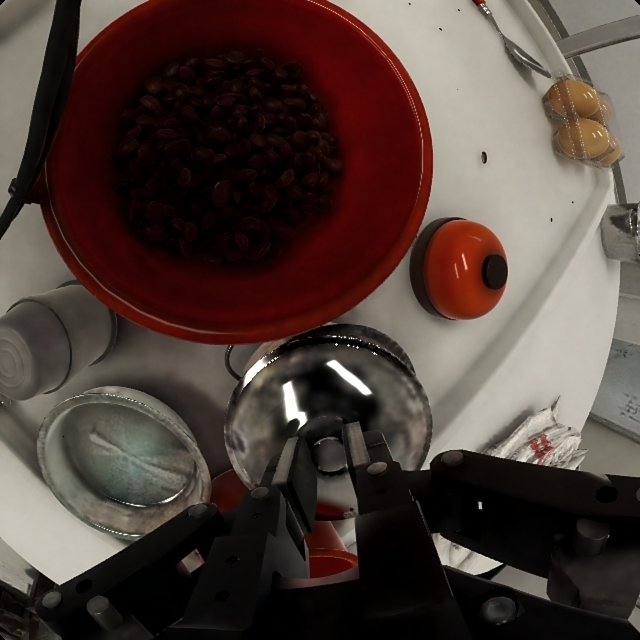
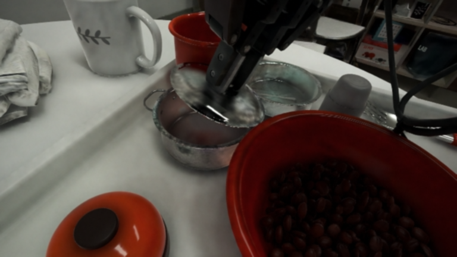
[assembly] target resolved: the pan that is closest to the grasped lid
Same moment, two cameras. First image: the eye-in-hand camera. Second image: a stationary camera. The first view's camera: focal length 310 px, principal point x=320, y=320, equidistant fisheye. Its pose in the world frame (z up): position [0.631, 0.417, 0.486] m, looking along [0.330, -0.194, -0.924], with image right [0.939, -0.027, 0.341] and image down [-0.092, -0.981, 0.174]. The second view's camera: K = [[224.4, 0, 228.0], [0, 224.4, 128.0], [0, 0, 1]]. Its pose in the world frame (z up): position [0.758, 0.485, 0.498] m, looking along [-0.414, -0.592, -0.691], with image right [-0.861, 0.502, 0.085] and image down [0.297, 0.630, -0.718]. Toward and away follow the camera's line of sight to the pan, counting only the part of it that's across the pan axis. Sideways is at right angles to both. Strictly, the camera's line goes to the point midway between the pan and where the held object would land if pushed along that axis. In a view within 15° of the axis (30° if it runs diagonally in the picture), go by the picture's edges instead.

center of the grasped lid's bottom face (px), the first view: x=329, y=440

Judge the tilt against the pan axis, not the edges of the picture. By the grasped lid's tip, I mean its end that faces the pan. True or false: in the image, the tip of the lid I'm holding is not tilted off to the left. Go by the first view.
True

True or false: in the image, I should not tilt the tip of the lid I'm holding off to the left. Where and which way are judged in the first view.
False
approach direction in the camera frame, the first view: [-0.34, -0.17, 0.92]
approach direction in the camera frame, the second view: [-0.09, 0.72, 0.69]
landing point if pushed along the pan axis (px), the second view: x=219, y=108
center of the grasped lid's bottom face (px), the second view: x=220, y=92
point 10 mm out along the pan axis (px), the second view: x=207, y=100

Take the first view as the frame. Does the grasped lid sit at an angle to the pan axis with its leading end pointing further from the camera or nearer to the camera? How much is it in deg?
16 degrees further

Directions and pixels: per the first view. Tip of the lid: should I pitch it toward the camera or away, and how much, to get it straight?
Toward, 16°
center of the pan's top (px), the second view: x=207, y=109

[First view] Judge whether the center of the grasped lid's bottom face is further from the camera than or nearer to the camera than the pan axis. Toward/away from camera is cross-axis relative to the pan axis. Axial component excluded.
nearer

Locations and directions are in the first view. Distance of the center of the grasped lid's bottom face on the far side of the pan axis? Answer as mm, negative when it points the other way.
-8.5
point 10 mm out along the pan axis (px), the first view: x=344, y=432
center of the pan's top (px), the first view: x=336, y=423
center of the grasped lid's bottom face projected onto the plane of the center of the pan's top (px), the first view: x=315, y=421
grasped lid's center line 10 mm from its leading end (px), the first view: x=330, y=452

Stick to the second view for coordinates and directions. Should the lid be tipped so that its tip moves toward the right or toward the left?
Its tip should move toward the right.
